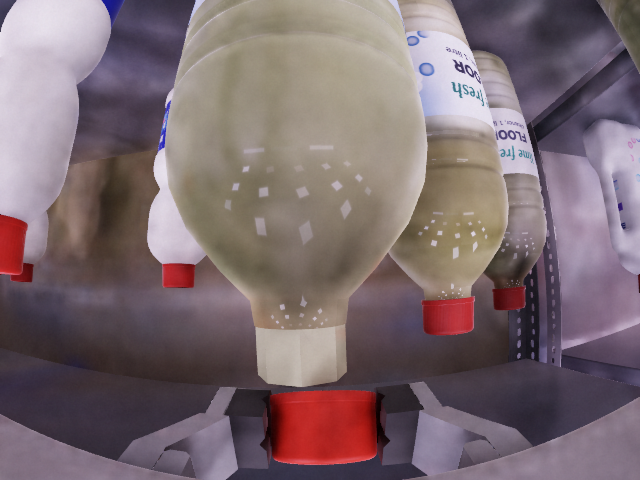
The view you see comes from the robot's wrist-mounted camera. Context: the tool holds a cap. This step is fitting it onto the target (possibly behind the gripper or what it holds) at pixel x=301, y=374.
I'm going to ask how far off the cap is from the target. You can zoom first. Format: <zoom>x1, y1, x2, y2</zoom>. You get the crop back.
<zoom>190, 240, 430, 480</zoom>
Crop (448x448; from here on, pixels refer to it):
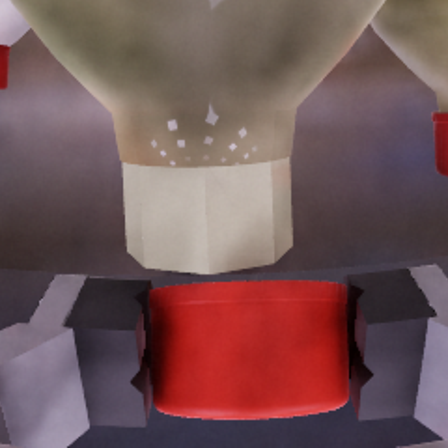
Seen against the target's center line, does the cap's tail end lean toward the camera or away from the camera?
Toward
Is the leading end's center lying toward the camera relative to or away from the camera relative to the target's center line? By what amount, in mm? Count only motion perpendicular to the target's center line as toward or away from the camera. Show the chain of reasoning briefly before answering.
Leading end at [248, 293], target at [208, 250]
Gap along the axis ≈ 7.3 mm
Pushed straight on, it lands at [246, 249]
Its miss has a component of 0.6 px toward the camera
Scale that way ≈ 1.63 px/mm
Offset = 0.6 / 1.63 = 0.4 mm
So: Toward, 0.4 mm
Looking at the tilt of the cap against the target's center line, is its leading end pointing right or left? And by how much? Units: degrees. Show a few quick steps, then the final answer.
Leading end at [248, 293]
10 mm back along its center line: [249, 355]
If it were straight, that would be at [250, 349]
The difference has a component of 1.4 px left
At about 6.47 px/mm, that's 1.4 / 6.47 = 0.2 mm
Its tail end leans asin(0.2 / 10) = 1° that way, so its leading end points right
So: Right, 1°
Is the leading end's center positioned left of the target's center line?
No
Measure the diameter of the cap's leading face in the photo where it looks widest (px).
201 px
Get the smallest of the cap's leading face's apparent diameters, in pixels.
22 px
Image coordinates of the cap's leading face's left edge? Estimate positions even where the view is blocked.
[148, 293]
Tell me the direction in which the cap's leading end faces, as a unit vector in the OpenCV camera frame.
[-0.03, -0.82, 0.57]
